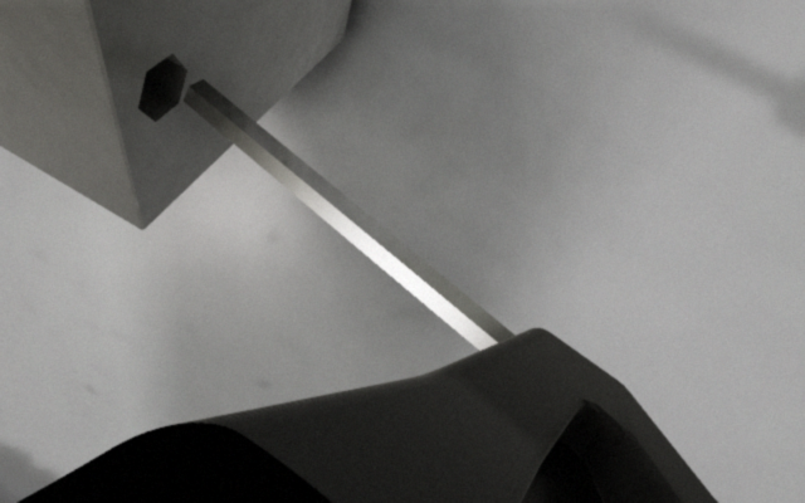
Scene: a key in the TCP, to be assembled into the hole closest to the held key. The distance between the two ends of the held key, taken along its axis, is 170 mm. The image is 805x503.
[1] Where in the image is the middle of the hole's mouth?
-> (163, 88)
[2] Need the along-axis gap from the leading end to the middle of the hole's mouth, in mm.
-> 3.6 mm
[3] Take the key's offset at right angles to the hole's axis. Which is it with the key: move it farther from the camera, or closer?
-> Move it closer to the camera, 2.3 mm.
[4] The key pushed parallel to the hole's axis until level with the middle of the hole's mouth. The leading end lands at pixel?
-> (177, 82)
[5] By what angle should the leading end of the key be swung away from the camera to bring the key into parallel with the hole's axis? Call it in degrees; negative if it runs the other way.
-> -10
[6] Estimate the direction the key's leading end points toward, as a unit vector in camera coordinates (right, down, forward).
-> [-0.76, -0.63, 0.18]
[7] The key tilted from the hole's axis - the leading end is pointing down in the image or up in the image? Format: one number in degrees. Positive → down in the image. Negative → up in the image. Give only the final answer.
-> -8
